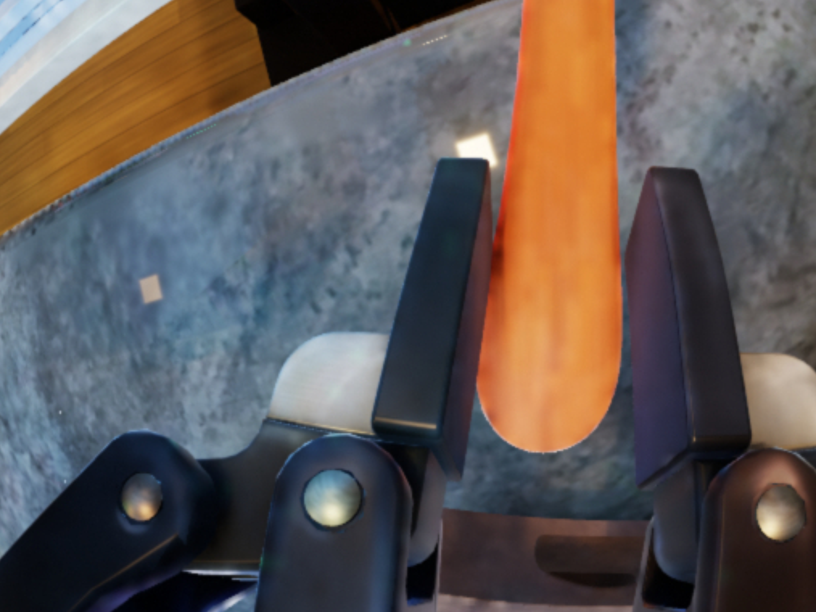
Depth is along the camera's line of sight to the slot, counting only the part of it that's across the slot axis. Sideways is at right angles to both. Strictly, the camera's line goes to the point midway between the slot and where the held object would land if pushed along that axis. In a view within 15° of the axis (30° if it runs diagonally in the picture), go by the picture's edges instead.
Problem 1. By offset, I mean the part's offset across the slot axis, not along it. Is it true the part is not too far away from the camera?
No
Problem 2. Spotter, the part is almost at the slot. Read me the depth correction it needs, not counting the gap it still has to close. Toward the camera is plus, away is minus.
+3.7 mm
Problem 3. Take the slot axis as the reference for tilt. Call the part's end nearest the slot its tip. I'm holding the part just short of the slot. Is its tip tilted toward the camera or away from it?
Toward the camera.
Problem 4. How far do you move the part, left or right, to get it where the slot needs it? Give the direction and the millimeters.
20.4 mm right
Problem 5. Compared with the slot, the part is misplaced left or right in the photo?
Left
